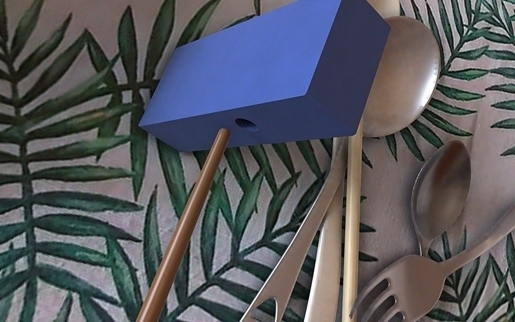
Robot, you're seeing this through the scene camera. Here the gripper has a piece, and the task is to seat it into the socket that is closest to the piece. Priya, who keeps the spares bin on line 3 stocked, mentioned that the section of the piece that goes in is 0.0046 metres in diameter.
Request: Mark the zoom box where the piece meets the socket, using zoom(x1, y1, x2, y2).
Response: zoom(160, 80, 300, 220)
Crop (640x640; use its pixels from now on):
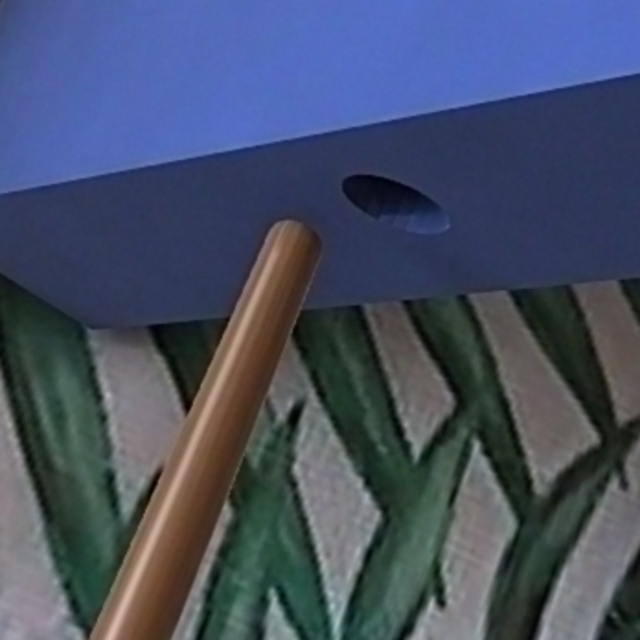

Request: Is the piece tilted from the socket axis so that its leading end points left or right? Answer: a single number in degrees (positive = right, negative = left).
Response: 0
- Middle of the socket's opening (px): (395, 204)
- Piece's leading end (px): (301, 227)
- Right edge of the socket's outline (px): (448, 227)
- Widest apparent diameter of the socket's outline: 115 px
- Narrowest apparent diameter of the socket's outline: 43 px
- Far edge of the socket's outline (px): (386, 224)
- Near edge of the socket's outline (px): (404, 184)
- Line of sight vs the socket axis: 68 deg
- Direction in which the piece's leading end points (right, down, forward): [0.34, -0.89, 0.30]
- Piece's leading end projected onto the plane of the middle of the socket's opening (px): (323, 175)
